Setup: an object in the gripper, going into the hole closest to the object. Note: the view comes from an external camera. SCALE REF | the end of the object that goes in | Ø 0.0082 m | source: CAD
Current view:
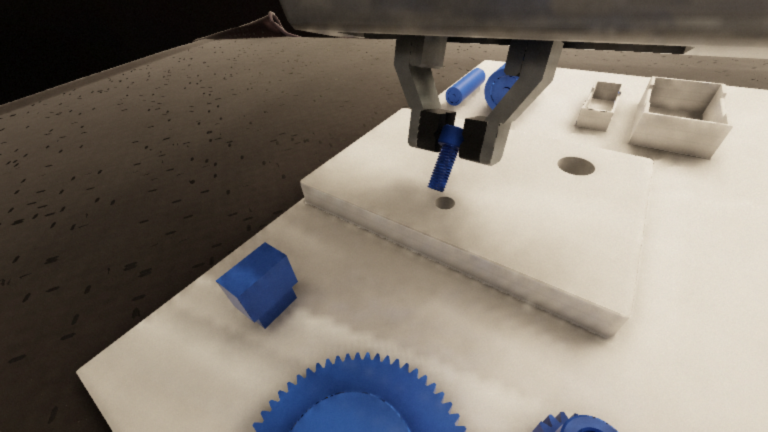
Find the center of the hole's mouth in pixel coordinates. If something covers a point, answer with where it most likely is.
[444, 202]

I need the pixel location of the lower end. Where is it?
[435, 189]

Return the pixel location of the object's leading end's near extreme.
[437, 190]

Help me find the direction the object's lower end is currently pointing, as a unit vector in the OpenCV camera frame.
[-0.33, 0.94, 0.10]

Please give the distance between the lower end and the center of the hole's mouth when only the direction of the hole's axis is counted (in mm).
5.5 mm

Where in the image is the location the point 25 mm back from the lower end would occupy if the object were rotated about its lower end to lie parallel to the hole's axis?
[437, 140]

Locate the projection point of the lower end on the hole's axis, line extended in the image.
[445, 193]

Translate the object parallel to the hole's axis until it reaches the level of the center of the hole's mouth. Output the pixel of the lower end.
[434, 199]

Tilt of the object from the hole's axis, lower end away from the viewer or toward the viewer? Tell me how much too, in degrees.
toward, 39°

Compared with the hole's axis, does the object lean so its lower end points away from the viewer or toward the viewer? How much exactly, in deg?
toward, 39°

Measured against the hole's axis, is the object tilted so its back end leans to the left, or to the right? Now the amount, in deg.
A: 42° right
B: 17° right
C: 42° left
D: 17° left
B

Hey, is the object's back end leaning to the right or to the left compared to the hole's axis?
right

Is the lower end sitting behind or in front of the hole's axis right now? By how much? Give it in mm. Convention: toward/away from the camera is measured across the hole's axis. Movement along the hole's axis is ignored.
behind, 2.3 mm

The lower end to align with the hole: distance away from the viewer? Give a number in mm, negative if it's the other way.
-2.3
